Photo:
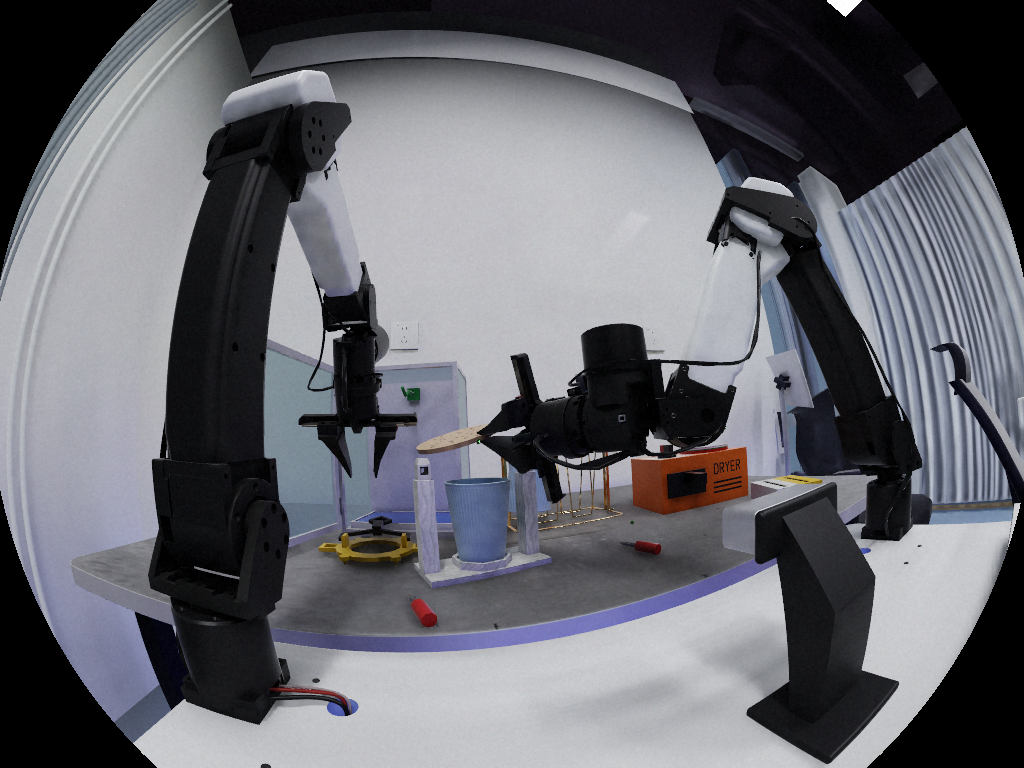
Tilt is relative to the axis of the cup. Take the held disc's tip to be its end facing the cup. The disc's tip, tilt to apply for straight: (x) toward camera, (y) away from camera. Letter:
x
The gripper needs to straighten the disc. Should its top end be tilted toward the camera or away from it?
away
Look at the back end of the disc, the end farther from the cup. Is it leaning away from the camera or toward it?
Toward it
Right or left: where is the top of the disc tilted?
left
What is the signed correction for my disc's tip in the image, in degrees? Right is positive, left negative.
-13°
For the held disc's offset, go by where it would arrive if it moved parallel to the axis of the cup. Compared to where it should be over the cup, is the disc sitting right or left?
left
